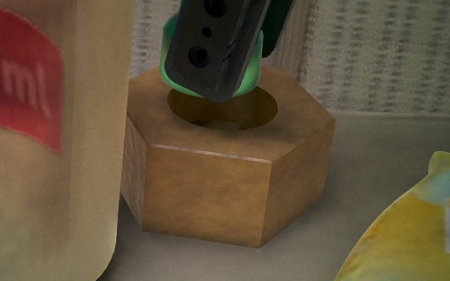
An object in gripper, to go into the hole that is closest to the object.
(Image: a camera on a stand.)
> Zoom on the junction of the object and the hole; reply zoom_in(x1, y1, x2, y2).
zoom_in(80, 0, 350, 270)
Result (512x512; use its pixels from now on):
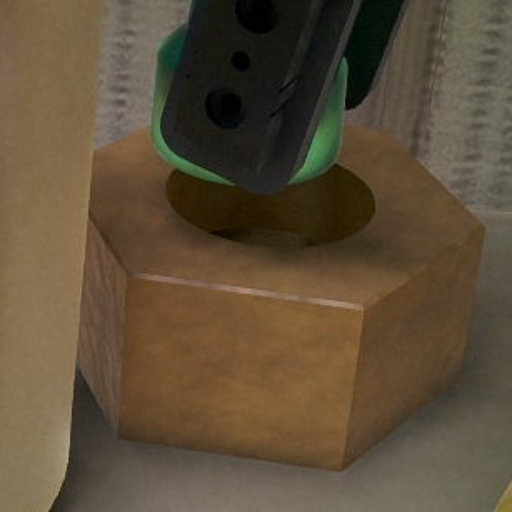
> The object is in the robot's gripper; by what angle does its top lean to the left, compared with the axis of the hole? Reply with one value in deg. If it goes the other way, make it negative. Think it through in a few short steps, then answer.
Leading end at (245, 145)
10 mm back along its center line: (250, 89)
If it were straight, that would be at (250, 90)
The difference has a component of 0.4 px to the left
At about 6.14 px/mm, that's 0.4 / 6.14 = 0.1 mm
Its top leans asin(0.1 / 10) = 1° that way, so its leading end points to the right
So: 1
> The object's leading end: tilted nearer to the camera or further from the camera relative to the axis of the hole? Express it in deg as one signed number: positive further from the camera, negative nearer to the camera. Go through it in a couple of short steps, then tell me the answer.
If it were straight, the object would be seen about 64° from end-on
It's seen about 64° from end-on
Its top leans 64 - 64 = 0°
So: 0
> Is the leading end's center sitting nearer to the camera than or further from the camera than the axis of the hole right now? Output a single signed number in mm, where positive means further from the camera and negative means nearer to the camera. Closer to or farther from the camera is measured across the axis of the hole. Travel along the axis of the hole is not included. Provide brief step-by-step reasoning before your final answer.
Leading end at (245, 145), hole at (270, 194)
Gap along the axis ≈ 11.0 mm
Pushed straight in, it lands at (239, 203)
Its miss has a component of 11.7 px nearer to the camera
Scale that way ≈ 2.77 px/mm
Offset = 11.7 / 2.77 = 4.2 mm
So: -4.2
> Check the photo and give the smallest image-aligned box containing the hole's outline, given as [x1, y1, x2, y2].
[165, 146, 375, 247]
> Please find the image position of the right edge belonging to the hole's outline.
(375, 204)
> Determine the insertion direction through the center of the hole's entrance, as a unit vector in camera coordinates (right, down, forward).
[-0.09, 0.86, 0.51]
